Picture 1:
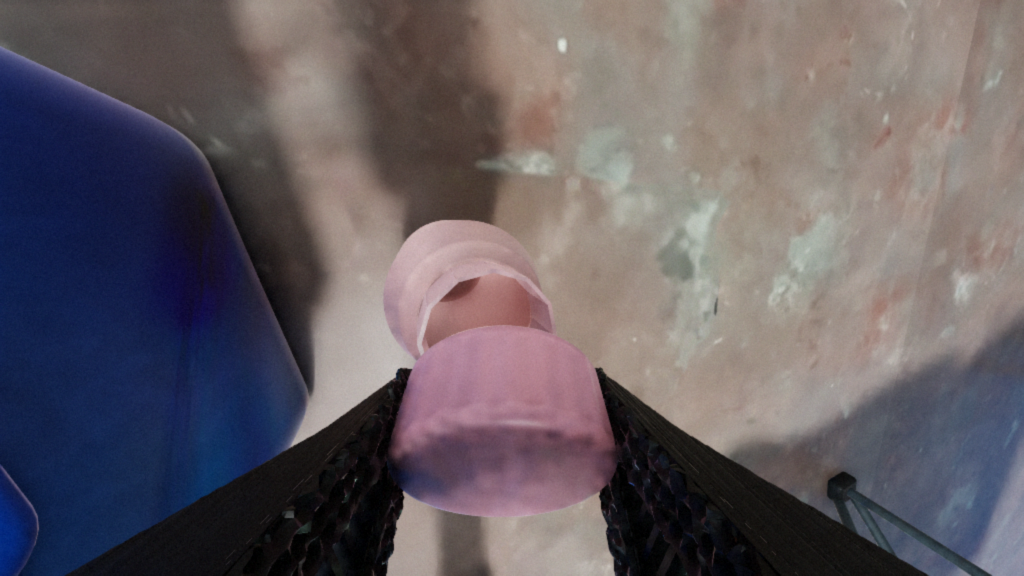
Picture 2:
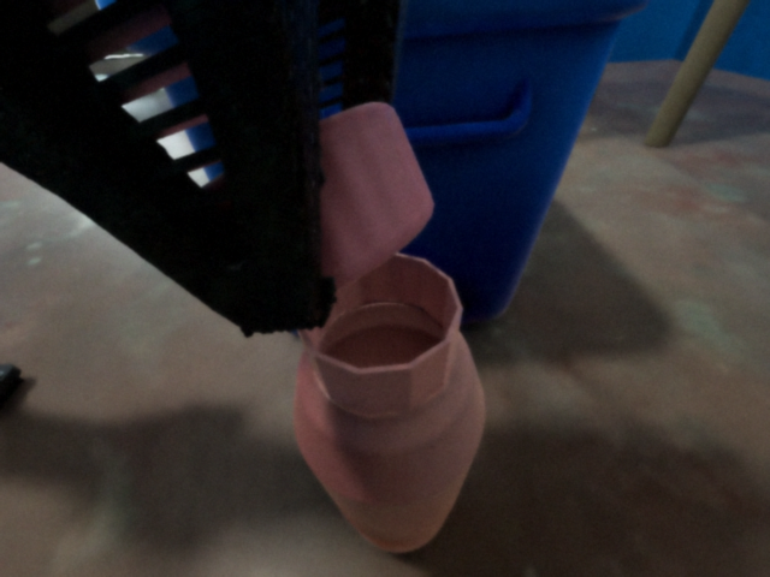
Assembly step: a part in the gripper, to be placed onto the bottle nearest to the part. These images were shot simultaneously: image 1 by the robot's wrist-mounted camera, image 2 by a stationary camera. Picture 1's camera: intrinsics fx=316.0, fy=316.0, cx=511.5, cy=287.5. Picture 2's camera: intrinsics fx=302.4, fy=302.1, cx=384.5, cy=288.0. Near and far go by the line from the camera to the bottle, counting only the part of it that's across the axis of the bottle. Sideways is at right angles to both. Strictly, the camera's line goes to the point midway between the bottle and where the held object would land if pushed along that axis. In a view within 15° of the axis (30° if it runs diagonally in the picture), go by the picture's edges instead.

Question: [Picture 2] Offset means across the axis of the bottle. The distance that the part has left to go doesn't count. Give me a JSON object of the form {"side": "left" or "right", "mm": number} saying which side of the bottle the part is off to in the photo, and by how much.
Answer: {"side": "left", "mm": 8}
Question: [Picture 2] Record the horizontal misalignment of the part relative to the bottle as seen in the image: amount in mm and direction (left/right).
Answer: 8 mm left
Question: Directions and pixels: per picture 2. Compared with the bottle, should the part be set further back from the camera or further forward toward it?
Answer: Further forward
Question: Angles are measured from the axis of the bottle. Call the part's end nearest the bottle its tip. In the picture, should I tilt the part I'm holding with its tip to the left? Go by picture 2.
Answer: Yes
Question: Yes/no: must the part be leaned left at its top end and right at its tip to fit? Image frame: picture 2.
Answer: no
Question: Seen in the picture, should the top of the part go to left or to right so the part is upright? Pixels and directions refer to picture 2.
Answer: right
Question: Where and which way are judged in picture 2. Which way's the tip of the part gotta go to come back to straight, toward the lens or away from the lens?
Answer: Away
